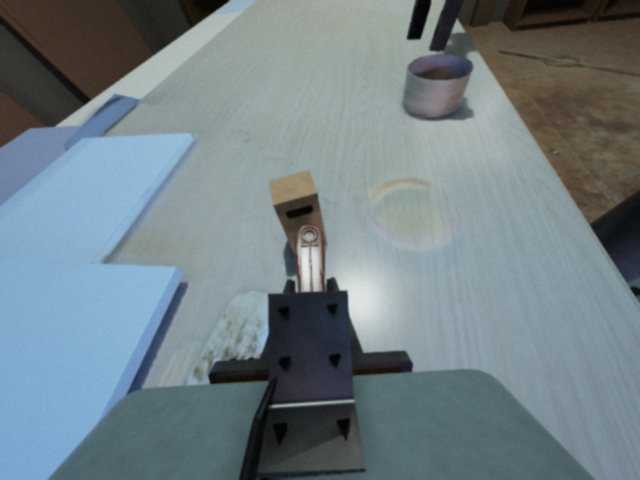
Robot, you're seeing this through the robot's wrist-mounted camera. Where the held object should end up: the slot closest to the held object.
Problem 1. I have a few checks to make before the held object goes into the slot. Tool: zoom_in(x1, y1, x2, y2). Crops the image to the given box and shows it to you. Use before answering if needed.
zoom_in(240, 170, 380, 310)
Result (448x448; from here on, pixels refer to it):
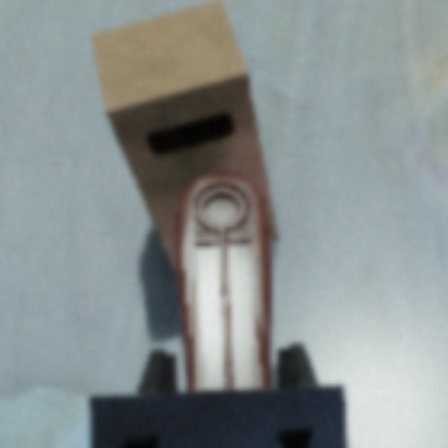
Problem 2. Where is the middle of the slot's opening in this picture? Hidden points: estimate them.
[191, 134]
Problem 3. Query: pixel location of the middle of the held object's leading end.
[220, 177]
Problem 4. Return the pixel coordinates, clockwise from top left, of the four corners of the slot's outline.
[144, 134], [230, 110], [236, 134], [153, 157]
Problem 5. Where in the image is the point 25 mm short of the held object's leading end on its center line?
[223, 246]
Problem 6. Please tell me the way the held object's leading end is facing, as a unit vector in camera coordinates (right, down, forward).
[-0.06, -0.86, 0.50]
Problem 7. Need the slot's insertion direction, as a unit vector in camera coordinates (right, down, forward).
[-0.24, -0.78, 0.57]
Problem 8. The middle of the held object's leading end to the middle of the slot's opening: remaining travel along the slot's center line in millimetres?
20.7 mm
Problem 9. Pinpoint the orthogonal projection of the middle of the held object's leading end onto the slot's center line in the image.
[203, 181]
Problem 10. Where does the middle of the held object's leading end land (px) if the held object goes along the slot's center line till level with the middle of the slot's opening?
[207, 131]
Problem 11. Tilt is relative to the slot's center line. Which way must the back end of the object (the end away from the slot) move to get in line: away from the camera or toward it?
Toward it
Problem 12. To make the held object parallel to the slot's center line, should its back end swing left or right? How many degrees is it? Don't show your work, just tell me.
11 deg right
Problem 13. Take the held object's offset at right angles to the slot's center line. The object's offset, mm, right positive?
5.4 mm
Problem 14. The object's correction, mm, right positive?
-5.4 mm
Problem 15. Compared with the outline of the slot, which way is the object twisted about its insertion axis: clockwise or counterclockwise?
It's twisted clockwise.
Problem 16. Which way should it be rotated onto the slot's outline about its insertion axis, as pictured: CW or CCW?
CCW
